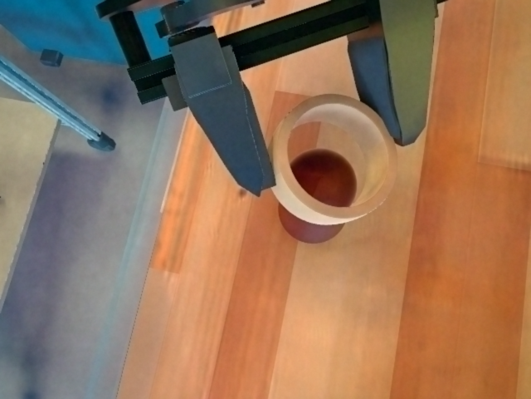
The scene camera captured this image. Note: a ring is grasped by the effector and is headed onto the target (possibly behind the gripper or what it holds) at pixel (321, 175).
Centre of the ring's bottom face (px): (322, 167)
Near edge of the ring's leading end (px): (308, 222)
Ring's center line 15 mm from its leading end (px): (339, 154)
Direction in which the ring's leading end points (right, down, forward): [-0.22, 0.19, 0.96]
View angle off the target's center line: 15°
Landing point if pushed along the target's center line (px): (320, 174)
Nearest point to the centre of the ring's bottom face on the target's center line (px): (323, 168)

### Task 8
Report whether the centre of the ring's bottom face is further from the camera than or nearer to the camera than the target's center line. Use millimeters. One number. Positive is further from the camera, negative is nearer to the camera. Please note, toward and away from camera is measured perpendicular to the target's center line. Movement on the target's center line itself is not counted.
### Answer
0.4

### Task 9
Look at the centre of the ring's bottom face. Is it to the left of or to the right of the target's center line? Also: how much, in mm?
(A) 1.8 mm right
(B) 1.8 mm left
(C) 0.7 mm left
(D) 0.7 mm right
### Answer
C

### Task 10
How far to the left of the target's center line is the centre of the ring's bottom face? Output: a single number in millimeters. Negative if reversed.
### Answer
0.7

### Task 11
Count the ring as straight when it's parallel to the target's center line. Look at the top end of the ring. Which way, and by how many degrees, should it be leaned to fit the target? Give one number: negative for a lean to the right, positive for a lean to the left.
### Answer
+16°

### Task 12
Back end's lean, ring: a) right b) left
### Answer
a
